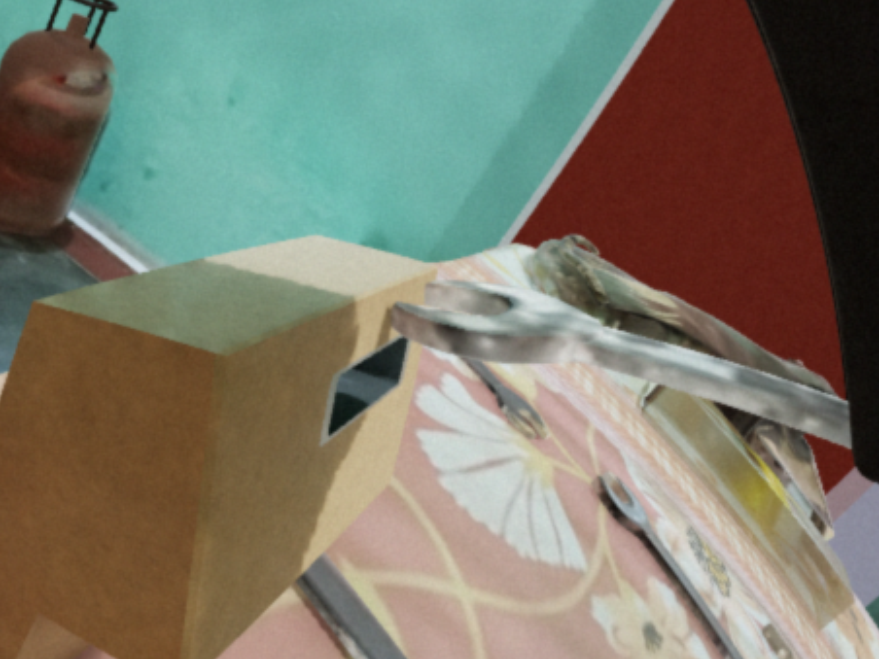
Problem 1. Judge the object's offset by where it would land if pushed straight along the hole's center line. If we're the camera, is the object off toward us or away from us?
toward us
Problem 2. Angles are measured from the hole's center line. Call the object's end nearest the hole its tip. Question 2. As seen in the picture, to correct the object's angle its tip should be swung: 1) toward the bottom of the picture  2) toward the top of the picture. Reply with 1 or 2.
2
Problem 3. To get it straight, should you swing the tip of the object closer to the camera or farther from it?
closer
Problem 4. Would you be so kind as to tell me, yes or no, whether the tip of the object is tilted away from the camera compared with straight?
Yes
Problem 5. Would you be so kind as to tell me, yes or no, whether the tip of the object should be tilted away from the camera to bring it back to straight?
No
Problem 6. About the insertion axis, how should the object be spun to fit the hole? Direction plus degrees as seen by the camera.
CW 7°
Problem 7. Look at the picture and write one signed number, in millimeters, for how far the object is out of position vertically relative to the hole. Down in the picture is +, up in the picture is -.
-10 mm
